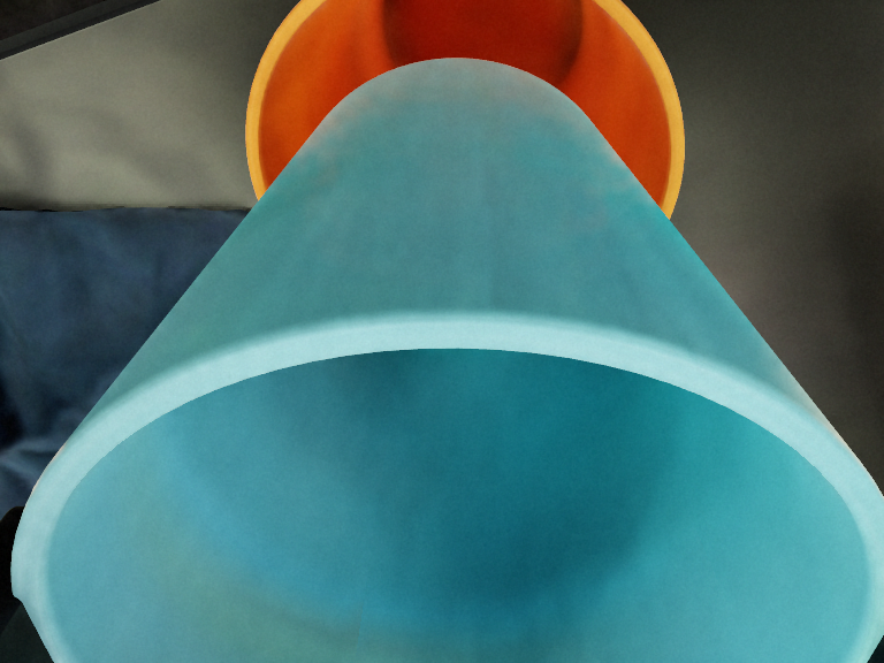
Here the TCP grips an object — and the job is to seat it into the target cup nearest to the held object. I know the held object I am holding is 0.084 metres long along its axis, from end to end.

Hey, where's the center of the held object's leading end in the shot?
[456, 213]

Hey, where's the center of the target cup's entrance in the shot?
[461, 174]

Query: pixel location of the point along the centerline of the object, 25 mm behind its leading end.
[455, 295]

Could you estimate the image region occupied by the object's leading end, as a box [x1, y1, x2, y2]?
[297, 54, 615, 338]

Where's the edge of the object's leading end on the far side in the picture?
[438, 337]

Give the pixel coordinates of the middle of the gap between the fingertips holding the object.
[455, 518]

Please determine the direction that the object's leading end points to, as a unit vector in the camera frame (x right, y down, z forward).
[0.02, -0.61, 0.79]

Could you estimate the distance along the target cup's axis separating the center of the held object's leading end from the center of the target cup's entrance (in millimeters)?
8.9

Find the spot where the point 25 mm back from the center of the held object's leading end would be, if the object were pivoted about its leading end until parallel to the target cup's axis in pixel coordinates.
[443, 299]

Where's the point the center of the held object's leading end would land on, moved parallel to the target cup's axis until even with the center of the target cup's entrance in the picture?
[459, 188]

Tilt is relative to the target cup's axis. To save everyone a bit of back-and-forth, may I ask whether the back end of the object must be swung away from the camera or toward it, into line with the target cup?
Away

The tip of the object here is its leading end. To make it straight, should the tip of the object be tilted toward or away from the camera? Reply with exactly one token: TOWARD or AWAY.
TOWARD

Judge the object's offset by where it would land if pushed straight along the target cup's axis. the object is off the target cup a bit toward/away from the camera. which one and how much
away, 2.9 mm

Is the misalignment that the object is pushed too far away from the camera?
Yes

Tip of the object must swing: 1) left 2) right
2

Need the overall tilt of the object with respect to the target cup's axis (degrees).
4
